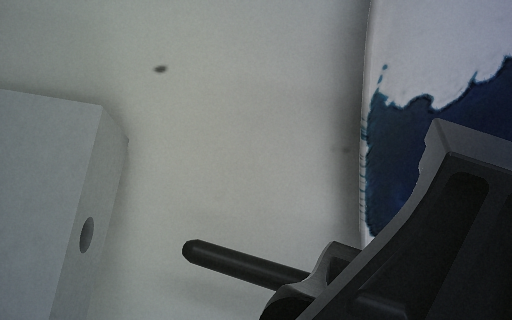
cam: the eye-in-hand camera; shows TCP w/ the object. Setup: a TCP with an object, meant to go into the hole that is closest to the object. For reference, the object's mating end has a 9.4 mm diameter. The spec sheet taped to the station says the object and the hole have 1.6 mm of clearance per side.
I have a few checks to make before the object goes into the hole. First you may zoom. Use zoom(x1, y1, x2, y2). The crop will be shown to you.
zoom(20, 50, 290, 320)
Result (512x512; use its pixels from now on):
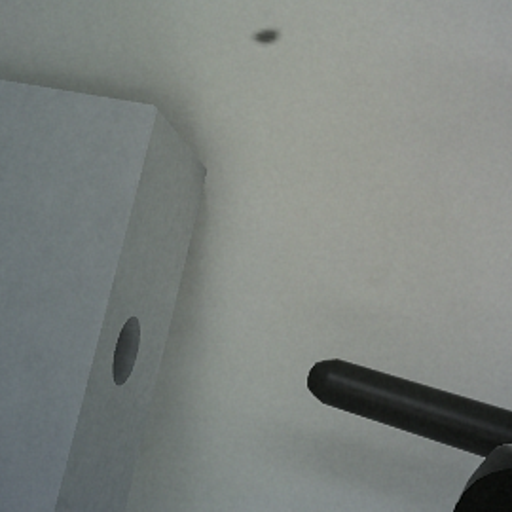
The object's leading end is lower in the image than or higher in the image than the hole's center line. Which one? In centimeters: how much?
0.16 cm higher
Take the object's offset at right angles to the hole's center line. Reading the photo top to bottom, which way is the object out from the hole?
Toward the top
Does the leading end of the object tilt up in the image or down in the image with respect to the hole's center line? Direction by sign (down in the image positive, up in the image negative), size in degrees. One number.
-7.3
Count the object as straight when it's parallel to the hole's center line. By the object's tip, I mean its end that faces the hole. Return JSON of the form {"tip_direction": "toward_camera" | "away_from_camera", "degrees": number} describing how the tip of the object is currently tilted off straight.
{"tip_direction": "toward_camera", "degrees": 4.9}
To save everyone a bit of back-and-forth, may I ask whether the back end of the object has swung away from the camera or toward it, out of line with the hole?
Away
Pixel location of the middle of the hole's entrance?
(126, 350)
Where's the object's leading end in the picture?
(308, 374)
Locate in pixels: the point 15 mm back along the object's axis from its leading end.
(389, 399)
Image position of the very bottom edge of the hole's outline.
(118, 386)
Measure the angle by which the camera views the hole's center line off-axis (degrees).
71.7
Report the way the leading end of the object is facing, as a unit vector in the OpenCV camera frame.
[-0.95, -0.30, 0.00]
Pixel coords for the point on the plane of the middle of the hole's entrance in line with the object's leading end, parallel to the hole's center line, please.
(128, 341)
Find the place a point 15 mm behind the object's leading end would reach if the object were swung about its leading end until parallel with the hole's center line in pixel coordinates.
(391, 389)
